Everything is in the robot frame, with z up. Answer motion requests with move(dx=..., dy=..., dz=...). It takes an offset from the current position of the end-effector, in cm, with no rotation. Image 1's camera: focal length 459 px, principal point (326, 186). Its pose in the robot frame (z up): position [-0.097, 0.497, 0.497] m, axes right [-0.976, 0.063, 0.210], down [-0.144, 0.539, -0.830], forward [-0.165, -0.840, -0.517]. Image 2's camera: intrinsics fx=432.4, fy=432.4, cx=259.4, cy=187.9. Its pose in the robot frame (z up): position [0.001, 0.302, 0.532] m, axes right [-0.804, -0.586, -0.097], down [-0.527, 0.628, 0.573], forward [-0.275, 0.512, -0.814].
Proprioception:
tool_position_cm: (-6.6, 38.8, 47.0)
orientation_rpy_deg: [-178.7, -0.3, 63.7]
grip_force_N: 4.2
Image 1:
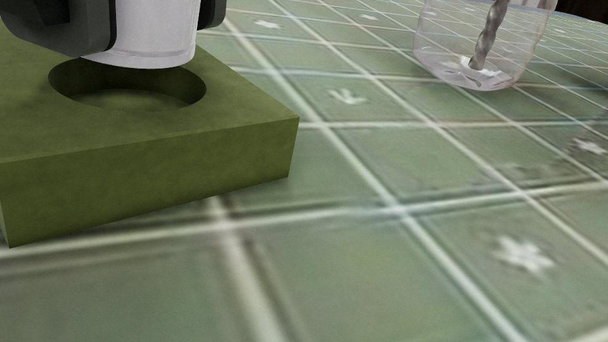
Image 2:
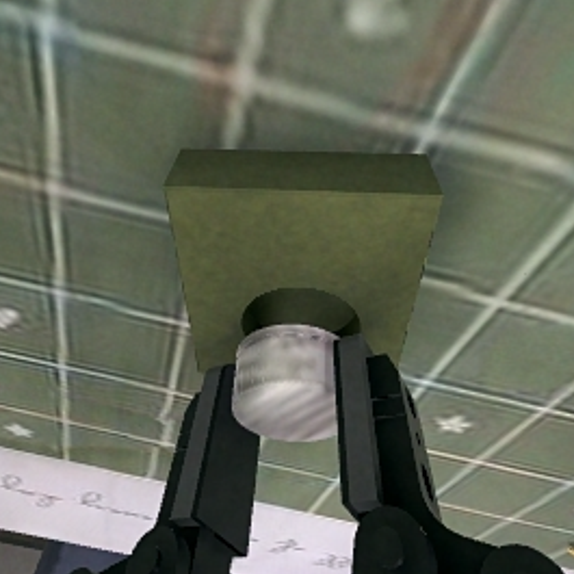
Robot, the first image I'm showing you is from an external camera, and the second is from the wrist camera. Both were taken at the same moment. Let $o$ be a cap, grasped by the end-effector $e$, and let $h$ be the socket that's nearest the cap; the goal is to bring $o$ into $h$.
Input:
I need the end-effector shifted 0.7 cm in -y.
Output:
move(dx=0.0, dy=-0.7, dz=0.0)
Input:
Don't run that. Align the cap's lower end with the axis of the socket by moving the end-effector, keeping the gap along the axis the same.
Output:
move(dx=-0.1, dy=-0.1, dz=0.0)
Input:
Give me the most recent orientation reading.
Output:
[-178.7, -0.3, 63.7]
